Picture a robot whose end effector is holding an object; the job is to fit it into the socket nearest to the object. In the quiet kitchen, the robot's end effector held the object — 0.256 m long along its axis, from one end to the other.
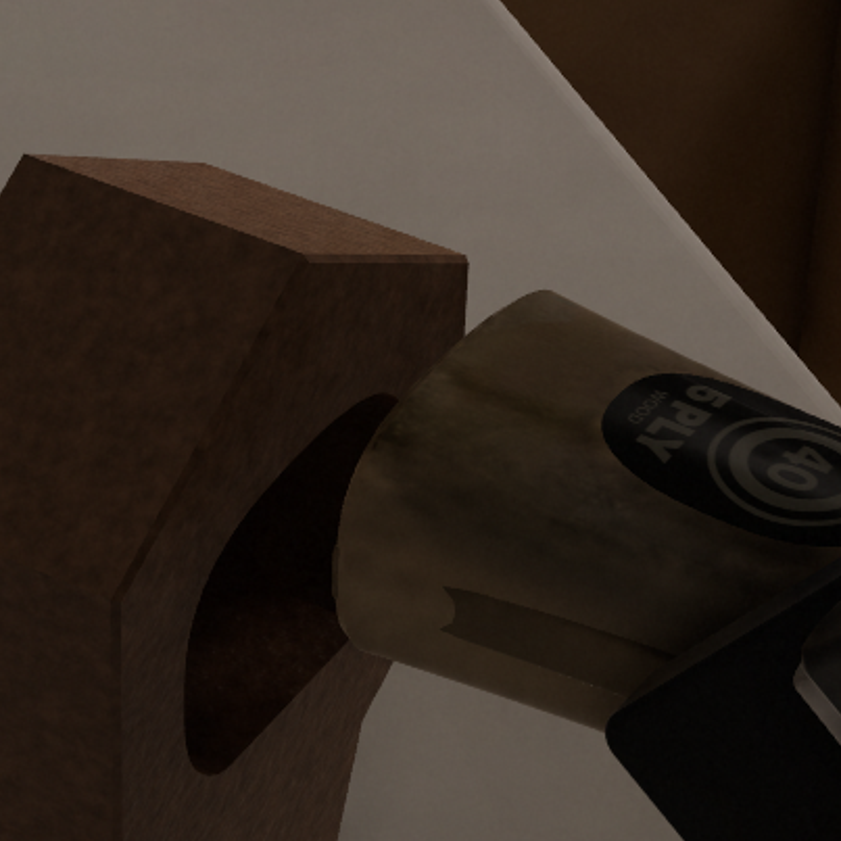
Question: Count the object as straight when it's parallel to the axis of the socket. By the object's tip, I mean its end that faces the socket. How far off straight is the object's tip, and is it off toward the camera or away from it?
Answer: 3°, away from the camera

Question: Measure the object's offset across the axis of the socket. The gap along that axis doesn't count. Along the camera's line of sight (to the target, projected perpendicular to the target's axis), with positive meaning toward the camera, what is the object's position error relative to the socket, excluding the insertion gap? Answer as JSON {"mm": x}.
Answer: {"mm": 1.6}

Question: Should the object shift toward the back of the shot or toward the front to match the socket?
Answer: Toward the back

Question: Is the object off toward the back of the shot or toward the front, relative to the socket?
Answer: Toward the front

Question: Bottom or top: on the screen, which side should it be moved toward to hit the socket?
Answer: bottom

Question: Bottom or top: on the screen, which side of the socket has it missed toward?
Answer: top

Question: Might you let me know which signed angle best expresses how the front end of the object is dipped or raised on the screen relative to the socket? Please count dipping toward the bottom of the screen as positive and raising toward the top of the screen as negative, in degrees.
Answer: -2°
